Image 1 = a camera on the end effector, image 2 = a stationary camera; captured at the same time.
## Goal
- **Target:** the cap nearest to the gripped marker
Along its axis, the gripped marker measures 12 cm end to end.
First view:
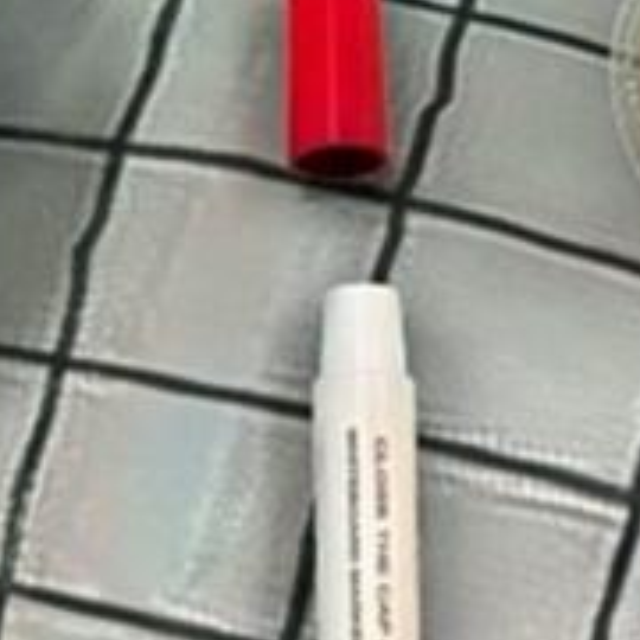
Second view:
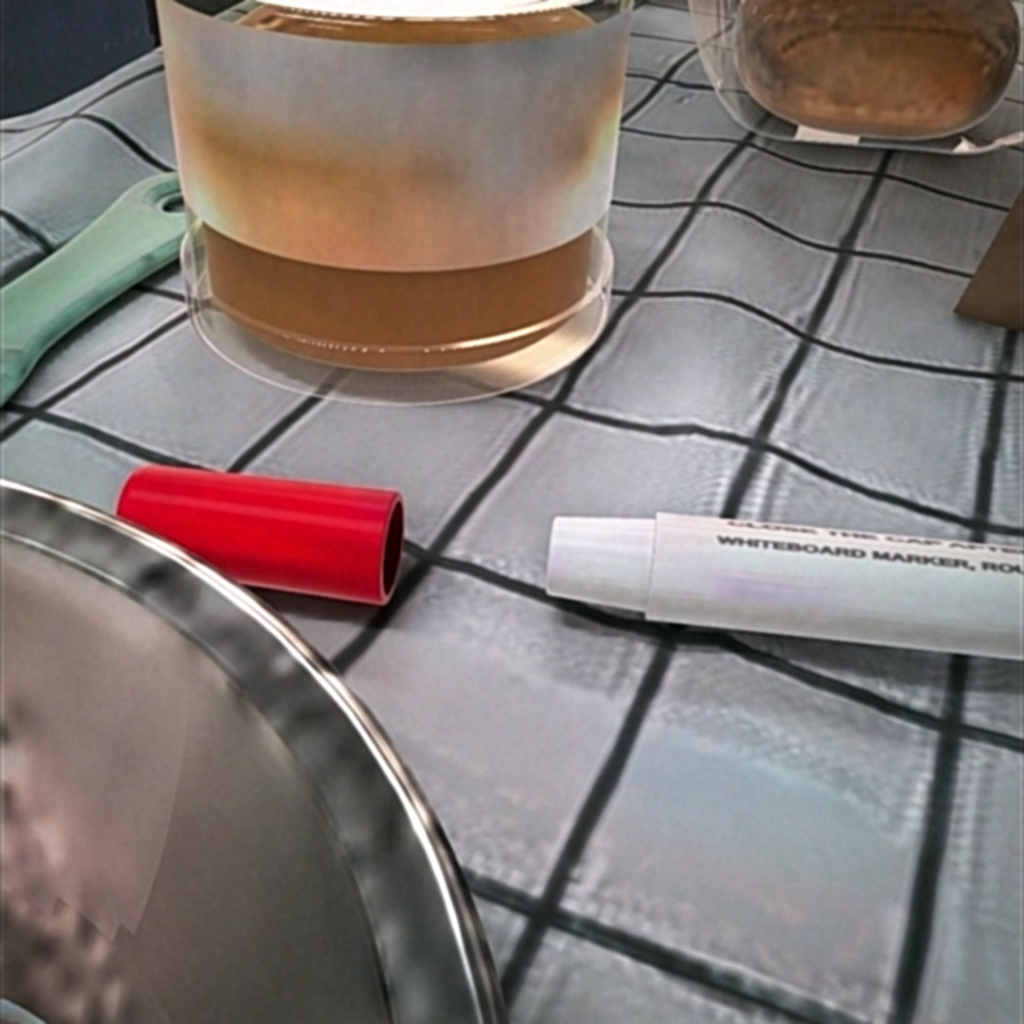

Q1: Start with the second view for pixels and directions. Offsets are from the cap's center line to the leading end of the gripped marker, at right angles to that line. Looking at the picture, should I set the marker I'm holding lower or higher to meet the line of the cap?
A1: lower
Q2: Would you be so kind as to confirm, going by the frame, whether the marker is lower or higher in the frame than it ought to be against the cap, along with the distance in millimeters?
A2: Higher, 1.8 mm
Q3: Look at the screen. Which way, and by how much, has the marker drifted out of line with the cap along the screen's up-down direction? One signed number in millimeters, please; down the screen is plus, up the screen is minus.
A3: -1.8 mm
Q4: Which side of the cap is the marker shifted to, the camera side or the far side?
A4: The far side, 2.1 mm.
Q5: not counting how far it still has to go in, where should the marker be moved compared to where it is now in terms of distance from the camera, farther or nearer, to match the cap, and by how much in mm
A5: nearer, 2.1 mm
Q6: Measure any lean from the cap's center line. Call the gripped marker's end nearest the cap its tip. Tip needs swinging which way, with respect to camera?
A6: Toward the camera.
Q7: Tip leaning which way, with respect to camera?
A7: Away from the camera.
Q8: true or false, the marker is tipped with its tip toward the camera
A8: false
